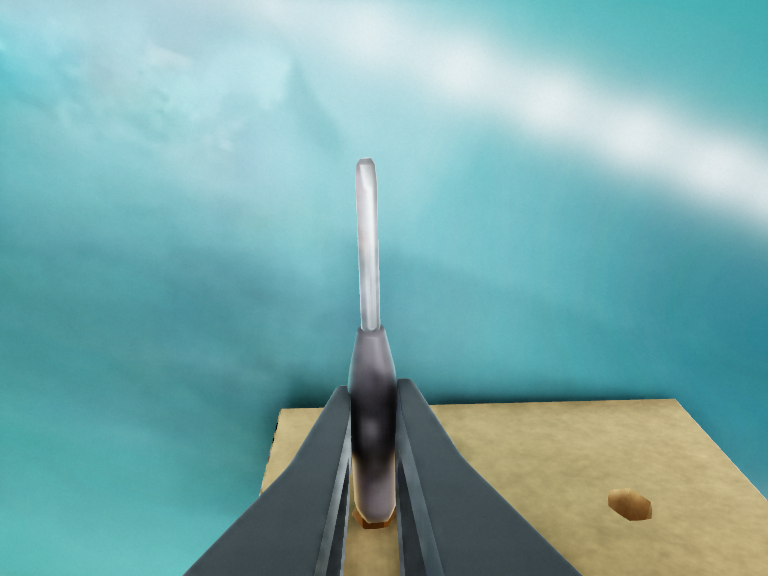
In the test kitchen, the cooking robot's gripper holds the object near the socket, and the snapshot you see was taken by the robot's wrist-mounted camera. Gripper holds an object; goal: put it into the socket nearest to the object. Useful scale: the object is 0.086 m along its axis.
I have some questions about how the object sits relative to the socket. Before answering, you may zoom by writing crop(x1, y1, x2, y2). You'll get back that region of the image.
crop(300, 370, 490, 560)
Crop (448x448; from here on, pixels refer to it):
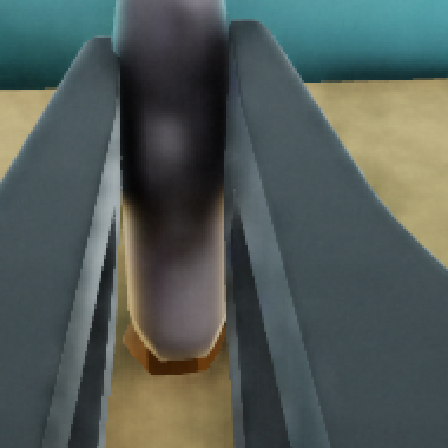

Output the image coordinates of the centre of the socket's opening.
(175, 334)

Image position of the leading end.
(180, 331)

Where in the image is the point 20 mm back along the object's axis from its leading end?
(176, 190)

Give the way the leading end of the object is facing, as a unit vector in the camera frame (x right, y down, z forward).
[0.01, 0.88, 0.48]

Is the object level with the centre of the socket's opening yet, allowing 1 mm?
yes

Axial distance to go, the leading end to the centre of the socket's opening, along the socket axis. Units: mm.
0.6 mm

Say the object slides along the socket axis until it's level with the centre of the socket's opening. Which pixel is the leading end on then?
(180, 335)

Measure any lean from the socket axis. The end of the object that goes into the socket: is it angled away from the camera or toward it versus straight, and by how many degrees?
Away from the camera, 4.5°

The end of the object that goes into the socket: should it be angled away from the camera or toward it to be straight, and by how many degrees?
Toward the camera, 4.5°

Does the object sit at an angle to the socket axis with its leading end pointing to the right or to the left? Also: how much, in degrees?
0.4° right
